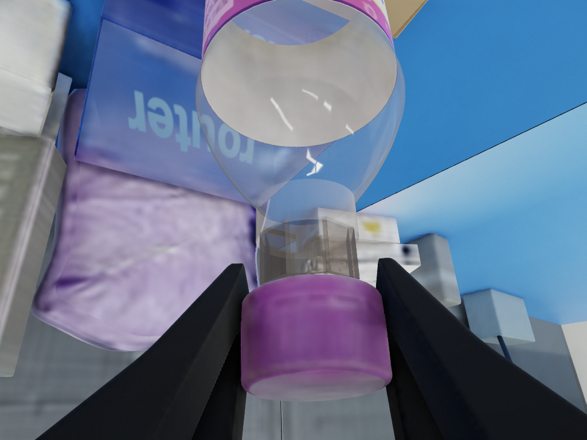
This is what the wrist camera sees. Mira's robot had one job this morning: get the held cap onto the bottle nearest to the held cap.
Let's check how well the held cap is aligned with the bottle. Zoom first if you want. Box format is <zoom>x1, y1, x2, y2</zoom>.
<zoom>190, 200, 430, 440</zoom>
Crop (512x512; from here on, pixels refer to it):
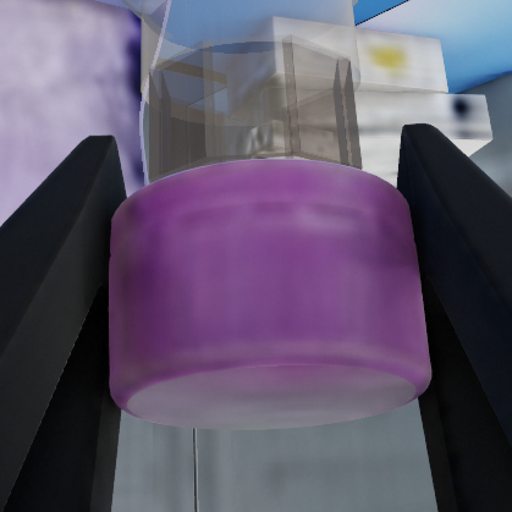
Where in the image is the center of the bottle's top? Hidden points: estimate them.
(256, 185)
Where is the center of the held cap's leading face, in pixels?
(259, 224)
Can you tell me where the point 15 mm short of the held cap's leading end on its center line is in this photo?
(269, 378)
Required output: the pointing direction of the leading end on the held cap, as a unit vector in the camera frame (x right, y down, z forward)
[-0.04, -0.82, 0.57]
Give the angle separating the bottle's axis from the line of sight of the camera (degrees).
74°
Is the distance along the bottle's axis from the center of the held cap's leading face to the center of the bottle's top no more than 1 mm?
no
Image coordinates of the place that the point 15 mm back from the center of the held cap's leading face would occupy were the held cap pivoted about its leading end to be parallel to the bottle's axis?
(268, 382)
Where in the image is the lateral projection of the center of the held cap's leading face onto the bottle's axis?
(259, 240)
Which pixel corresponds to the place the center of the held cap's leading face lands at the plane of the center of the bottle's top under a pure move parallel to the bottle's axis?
(256, 165)
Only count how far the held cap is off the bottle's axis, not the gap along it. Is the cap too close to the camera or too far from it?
Too close
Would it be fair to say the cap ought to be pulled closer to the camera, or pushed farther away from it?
pushed
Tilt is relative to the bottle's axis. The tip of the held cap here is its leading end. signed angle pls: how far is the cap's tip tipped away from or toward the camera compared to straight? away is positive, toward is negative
+9°
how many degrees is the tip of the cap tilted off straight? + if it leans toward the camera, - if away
-9°
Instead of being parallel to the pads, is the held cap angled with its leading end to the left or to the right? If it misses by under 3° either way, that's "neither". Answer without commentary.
neither
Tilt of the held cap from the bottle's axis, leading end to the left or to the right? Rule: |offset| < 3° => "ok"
ok
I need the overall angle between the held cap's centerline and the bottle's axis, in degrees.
9°
